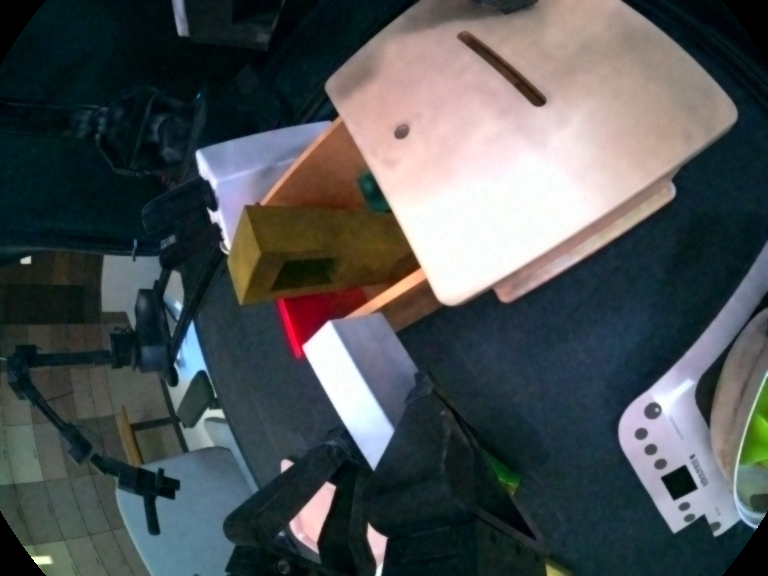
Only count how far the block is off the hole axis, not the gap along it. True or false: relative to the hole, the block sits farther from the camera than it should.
False
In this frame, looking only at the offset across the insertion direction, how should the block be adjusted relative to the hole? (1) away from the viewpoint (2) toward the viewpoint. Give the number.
1
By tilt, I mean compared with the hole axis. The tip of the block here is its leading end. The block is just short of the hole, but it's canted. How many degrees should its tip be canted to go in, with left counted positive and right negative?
-3°
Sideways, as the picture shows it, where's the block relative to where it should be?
Too far right
